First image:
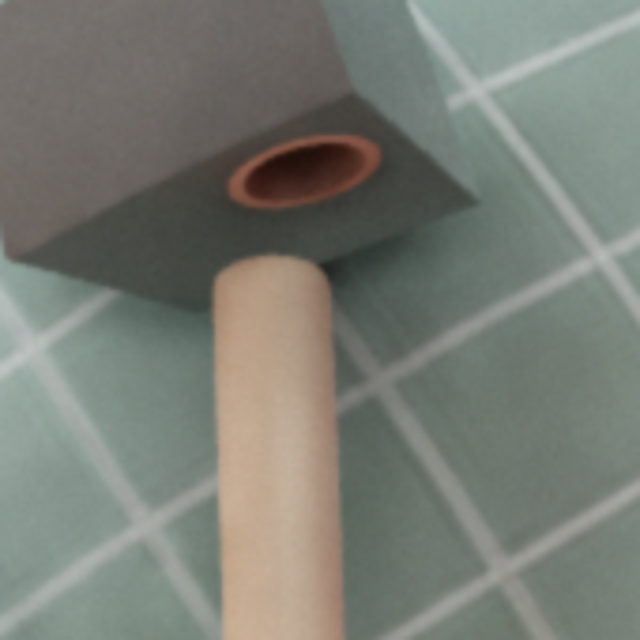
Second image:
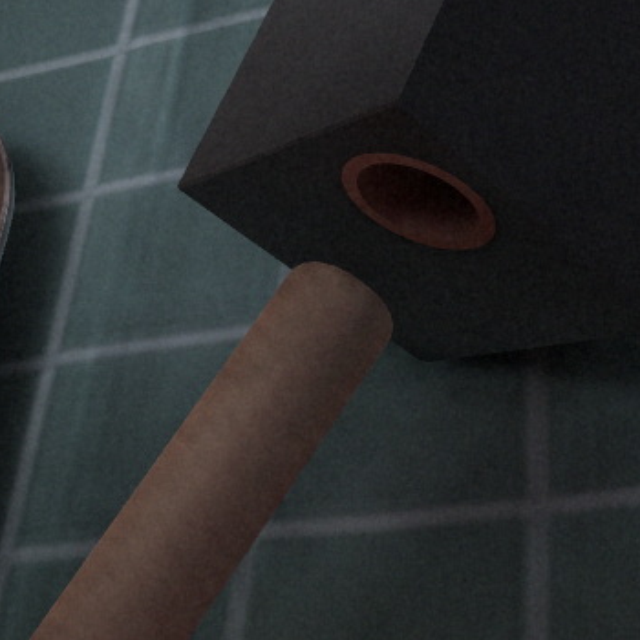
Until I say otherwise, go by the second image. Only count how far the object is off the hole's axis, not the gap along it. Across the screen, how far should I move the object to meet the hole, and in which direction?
3.3 mm to the right
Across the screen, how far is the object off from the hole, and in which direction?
3.3 mm to the left
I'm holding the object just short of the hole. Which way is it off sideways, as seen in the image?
Left.
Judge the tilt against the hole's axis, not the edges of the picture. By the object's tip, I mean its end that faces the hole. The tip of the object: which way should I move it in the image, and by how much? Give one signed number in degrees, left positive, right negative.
10.2°
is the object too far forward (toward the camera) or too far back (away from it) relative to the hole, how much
too far back, 8.6 mm
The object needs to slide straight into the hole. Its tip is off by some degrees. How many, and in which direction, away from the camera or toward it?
6.9 degrees, toward the camera.
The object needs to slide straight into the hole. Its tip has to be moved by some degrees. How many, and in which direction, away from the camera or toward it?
6.9 degrees, away from the camera.
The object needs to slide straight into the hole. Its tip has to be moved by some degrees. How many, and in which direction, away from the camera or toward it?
6.9 degrees, away from the camera.
